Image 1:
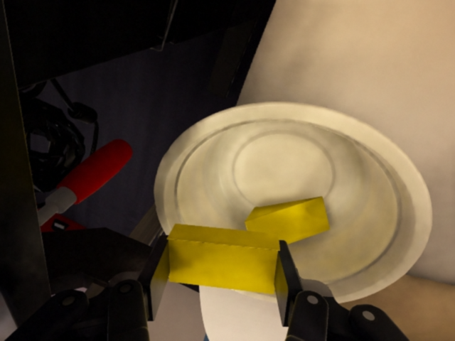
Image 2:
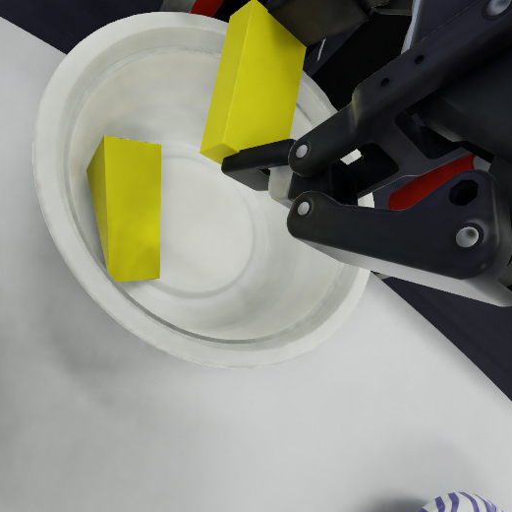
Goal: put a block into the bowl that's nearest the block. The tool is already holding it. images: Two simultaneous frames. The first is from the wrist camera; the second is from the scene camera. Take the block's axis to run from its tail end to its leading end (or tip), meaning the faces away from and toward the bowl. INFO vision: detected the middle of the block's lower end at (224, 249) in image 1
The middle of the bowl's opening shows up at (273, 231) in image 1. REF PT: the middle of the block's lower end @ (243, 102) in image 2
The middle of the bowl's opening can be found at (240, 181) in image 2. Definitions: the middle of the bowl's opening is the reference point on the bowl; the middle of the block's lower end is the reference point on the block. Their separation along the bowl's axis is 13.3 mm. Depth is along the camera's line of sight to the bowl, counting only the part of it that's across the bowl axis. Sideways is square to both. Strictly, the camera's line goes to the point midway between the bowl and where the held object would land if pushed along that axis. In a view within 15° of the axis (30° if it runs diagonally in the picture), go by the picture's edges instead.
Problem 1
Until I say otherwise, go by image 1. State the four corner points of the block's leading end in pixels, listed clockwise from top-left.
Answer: (175, 223), (278, 233), (272, 274), (176, 263)
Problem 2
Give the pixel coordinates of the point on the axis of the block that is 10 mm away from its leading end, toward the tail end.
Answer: (222, 261)
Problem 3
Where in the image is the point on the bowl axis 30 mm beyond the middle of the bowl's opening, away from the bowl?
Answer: (267, 275)
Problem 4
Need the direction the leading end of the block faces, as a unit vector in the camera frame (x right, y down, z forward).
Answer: [0.11, -0.35, 0.93]
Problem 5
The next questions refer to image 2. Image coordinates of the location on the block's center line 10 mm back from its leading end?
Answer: (260, 94)
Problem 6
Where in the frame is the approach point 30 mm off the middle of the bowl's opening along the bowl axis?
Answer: (278, 148)
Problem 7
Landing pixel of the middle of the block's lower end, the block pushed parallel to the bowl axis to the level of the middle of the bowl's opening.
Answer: (229, 119)
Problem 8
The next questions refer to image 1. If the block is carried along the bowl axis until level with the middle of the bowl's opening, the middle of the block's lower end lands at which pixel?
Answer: (230, 232)
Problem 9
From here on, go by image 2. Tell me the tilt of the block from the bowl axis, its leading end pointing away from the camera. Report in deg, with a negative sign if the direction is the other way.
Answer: 0
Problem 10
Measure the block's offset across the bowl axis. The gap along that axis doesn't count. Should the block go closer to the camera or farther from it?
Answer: Closer
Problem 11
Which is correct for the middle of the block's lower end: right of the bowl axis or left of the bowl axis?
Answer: Left
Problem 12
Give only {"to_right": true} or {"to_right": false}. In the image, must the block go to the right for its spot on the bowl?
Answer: {"to_right": true}
